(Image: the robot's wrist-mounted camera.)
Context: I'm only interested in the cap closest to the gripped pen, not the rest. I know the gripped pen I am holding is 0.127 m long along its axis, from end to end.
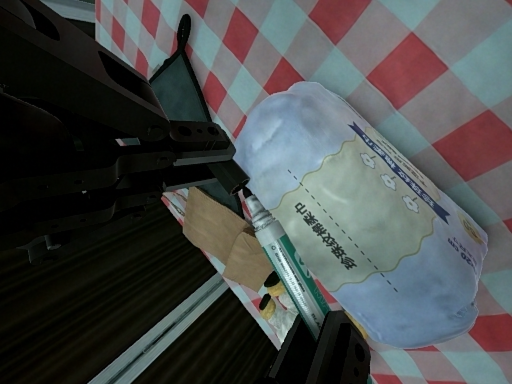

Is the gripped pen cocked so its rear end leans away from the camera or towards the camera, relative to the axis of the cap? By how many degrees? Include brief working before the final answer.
If it were straight, the gripped pen would be seen about 78° from end-on
It's seen about 79° from end-on
Its rear end leans 79 - 78 = 1° away from the camera, so its leading end points towards the camera
Answer: away, 1 degree
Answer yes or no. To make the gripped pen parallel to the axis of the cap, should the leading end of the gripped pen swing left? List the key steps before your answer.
Leading end at [243, 186]
50 mm back along its center line: [287, 262]
If it were straight, that would be at [300, 254]
The difference has a component of 15.4 px left
At about 1.81 px/mm, that's 15.4 / 1.81 = 8.5 mm
Its rear end leans asin(8.5 / 50) = 10° that way, so its leading end points right
Answer: yes
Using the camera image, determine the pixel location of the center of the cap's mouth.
[240, 186]
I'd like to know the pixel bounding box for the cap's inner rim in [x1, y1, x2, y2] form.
[231, 179, 248, 193]
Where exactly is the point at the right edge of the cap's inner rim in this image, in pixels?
[248, 180]
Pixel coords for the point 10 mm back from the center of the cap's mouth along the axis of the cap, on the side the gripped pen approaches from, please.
[250, 199]
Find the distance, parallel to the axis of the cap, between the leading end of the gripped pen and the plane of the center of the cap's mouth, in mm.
1.5 mm
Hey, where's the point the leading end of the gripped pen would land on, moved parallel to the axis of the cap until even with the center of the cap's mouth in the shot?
[241, 184]
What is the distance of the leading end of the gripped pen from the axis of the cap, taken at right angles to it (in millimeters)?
3.5 mm
